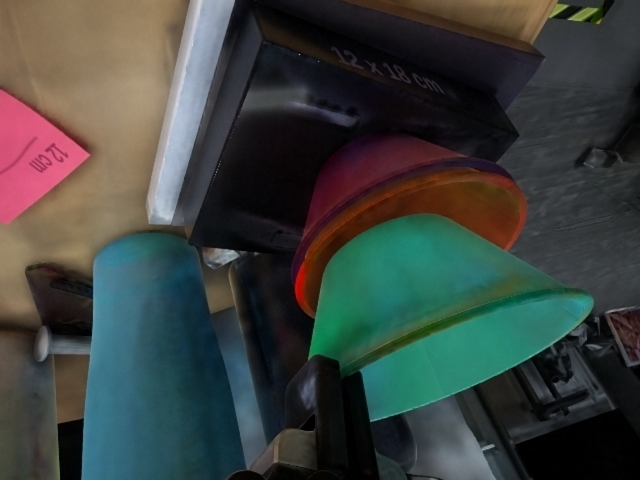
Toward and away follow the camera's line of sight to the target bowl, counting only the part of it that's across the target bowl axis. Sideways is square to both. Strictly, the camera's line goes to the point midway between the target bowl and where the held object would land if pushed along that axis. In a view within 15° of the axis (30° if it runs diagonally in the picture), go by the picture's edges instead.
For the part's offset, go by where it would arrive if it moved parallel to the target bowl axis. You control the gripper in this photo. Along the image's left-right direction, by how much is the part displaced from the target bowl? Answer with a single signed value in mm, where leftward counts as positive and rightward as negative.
+8.7 mm

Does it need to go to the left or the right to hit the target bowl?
right

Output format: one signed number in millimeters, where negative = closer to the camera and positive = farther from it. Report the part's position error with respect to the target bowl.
-24.4

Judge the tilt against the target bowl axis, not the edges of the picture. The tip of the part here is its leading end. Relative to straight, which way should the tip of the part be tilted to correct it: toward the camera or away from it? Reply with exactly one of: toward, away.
away
